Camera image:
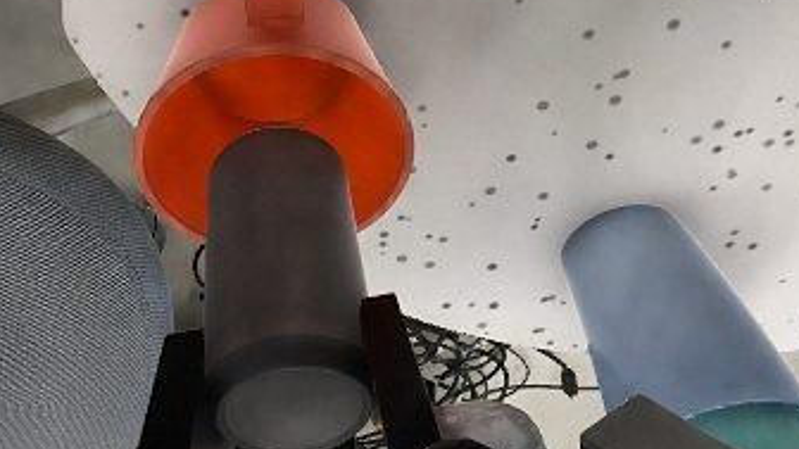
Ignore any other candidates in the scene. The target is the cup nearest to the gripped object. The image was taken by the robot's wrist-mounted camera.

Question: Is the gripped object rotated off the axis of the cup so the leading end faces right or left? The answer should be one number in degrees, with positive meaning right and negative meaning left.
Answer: -1
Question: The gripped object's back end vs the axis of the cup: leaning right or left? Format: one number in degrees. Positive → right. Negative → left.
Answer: 1
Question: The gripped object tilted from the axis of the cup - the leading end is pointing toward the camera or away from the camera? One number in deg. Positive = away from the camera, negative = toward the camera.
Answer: 1
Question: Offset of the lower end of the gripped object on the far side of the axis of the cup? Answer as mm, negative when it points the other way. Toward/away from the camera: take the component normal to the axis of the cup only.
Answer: 0.1
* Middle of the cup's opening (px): [275, 162]
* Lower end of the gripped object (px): [276, 168]
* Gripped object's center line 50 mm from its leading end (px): [292, 390]
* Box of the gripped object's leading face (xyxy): [215, 121, 337, 212]
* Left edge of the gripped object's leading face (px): [215, 172]
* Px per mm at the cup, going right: 4.8
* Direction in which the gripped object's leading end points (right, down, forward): [-0.07, -0.56, 0.83]
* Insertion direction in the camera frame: [-0.05, -0.57, 0.82]
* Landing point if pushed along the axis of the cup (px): [276, 162]
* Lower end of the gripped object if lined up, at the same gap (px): [275, 168]
